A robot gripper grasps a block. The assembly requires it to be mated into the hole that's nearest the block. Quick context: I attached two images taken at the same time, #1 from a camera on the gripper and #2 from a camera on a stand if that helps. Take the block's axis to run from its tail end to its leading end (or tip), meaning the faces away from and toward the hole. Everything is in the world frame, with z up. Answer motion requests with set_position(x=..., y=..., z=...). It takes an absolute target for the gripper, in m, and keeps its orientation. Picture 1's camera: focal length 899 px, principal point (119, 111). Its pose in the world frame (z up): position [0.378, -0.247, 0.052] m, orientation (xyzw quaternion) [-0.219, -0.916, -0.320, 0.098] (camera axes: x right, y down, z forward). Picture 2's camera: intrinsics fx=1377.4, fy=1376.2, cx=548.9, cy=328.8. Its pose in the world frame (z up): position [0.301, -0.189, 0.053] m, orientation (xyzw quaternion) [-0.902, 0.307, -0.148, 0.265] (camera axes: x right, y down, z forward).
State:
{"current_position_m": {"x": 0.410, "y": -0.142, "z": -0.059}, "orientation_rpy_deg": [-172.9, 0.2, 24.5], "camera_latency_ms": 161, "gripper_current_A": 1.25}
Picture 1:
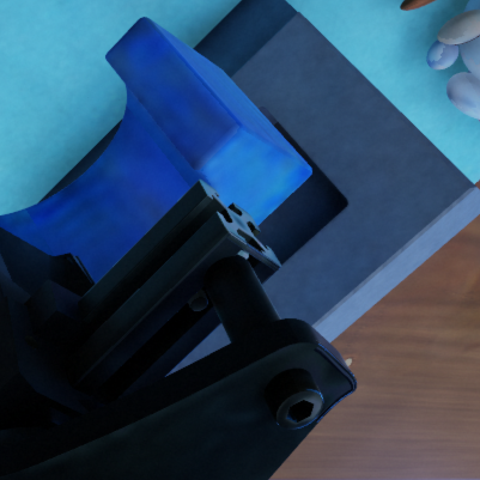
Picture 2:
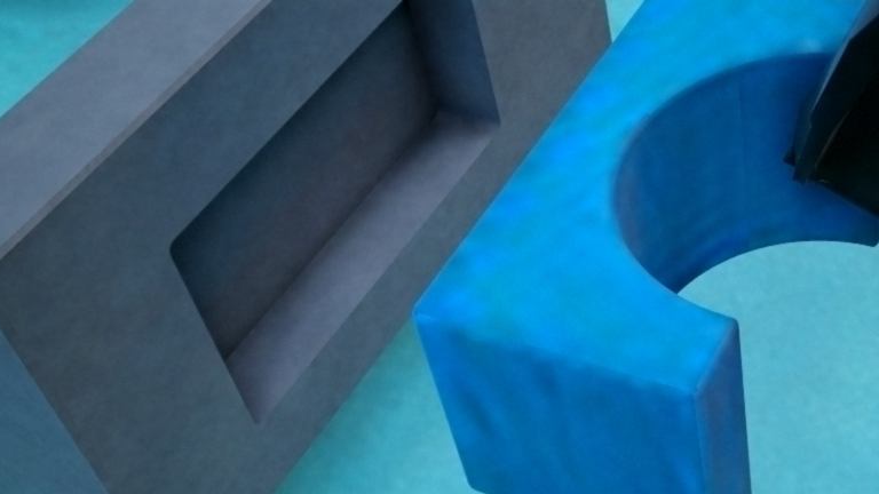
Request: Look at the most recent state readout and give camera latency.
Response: 161 ms
